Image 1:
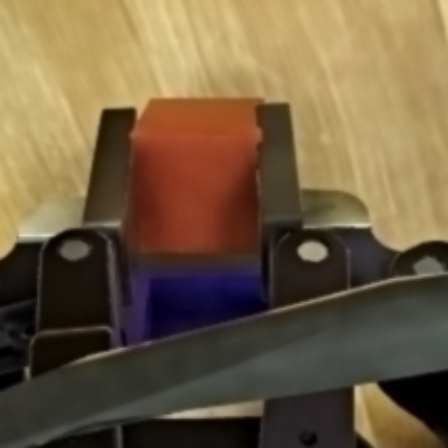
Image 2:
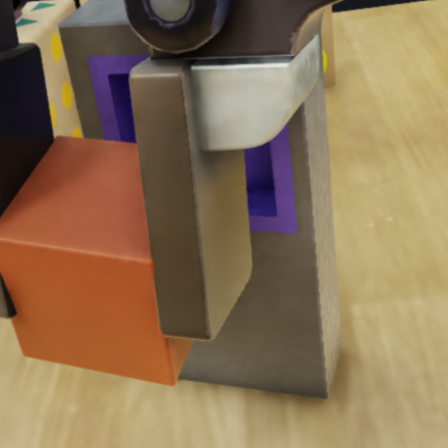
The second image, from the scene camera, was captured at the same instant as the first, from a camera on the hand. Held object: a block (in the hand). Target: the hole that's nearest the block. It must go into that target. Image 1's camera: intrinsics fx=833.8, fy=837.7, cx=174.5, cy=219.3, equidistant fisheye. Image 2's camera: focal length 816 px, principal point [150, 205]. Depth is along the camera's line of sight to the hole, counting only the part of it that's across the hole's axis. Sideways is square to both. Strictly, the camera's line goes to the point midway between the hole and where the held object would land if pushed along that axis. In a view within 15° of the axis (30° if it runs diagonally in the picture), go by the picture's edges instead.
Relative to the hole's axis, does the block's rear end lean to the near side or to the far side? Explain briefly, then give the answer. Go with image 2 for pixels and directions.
If it were straight, the block would be seen about 39° from end-on
It's seen about 45° from end-on
Its rear end leans 45 - 39 = 6° to the far side, so its leading end points to the near side
So: far side
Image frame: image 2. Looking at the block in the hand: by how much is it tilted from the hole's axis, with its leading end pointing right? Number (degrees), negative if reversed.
-5
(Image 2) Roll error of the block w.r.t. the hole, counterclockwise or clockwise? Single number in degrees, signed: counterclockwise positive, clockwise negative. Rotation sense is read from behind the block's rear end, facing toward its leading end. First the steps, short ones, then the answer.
Across its leading end, its midline runs from [70, 195] to [215, 213]
Matched to the hole, that would run from [72, 201] to [214, 208]
So it's rolled about 5° clockwise
So: -5
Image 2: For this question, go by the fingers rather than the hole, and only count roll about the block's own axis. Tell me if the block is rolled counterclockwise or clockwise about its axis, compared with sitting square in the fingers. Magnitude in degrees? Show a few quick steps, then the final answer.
Across its leading end, its midline runs from [70, 195] to [215, 213]
Square in the fingers, that would run from [72, 201] to [214, 208]
So it's rolled about 5° clockwise
So: clockwise, 5°
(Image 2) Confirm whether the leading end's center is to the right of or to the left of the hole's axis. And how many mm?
left, 1.7 mm
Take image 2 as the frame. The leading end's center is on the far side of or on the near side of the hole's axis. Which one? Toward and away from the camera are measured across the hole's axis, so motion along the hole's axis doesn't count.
near side
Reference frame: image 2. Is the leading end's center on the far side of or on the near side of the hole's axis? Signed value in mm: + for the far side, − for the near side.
-2.0
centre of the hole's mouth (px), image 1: [208, 314]
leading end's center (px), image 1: [205, 227]
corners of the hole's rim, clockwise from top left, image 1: [148, 278], [268, 275], [276, 355], [140, 358]
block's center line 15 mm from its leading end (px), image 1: [202, 161]
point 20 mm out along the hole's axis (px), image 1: [205, 244]
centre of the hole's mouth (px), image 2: [193, 146]
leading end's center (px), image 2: [140, 204]
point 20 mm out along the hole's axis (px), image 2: [156, 199]
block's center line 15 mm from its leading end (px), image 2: [106, 266]
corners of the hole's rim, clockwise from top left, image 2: [107, 73], [262, 70], [277, 217], [134, 210]
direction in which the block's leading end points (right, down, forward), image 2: [0.33, -0.63, 0.70]
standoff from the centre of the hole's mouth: 26.1 mm
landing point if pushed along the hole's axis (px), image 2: [190, 134]
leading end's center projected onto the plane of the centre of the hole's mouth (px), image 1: [208, 321]
